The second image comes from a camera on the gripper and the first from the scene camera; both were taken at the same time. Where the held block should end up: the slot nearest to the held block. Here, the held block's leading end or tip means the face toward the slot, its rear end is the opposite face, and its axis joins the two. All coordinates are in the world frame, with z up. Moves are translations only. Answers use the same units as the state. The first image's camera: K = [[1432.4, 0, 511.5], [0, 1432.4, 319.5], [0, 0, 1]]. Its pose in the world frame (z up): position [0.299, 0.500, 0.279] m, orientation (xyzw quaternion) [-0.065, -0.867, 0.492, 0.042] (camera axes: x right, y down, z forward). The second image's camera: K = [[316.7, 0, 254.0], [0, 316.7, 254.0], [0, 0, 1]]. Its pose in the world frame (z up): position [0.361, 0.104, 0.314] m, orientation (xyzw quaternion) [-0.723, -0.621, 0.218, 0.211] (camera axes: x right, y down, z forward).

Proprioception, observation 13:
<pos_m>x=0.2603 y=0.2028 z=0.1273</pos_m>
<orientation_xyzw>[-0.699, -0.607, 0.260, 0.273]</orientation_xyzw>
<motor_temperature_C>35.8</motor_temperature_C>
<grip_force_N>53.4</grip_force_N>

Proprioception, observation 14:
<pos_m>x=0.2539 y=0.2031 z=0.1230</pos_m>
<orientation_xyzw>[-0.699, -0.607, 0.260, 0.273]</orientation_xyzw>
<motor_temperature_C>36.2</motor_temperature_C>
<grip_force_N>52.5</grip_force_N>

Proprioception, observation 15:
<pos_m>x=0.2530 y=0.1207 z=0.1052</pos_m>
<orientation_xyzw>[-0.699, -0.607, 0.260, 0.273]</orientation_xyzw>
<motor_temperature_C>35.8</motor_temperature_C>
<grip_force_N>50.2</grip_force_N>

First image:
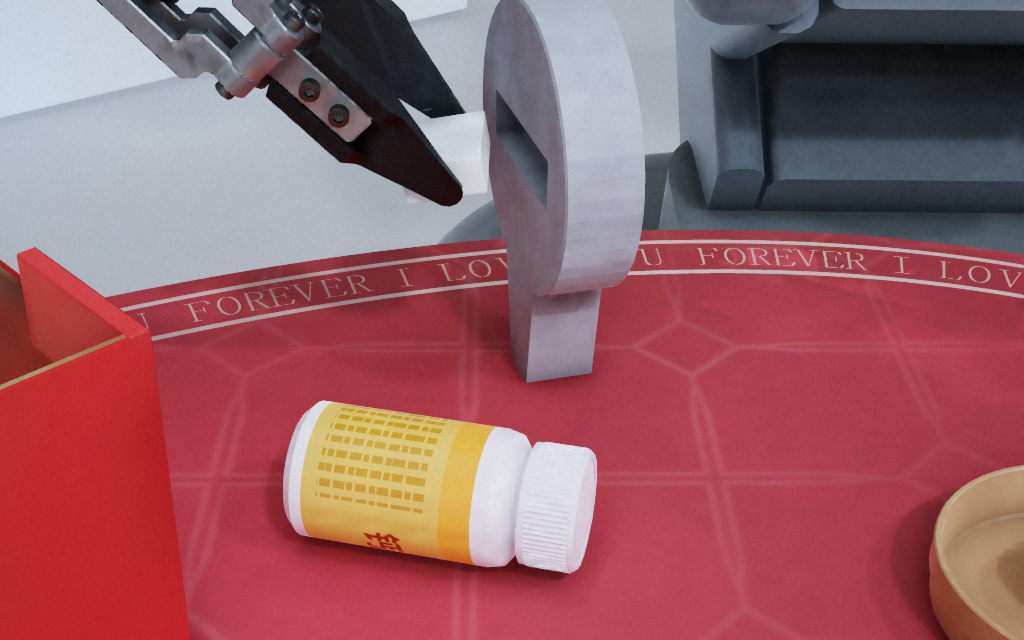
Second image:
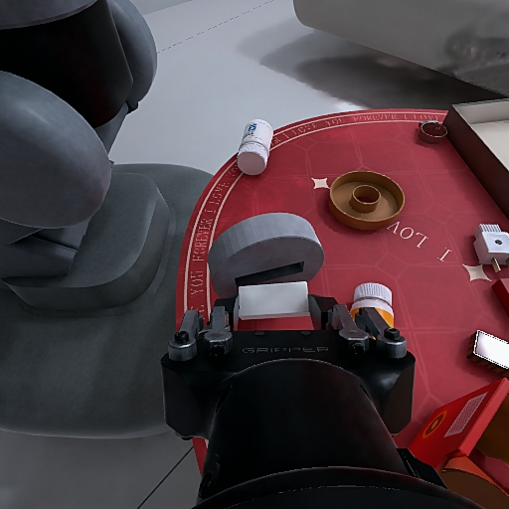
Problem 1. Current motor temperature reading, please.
35.8 C

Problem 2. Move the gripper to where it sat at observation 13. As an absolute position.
x=0.2603 y=0.2028 z=0.1273
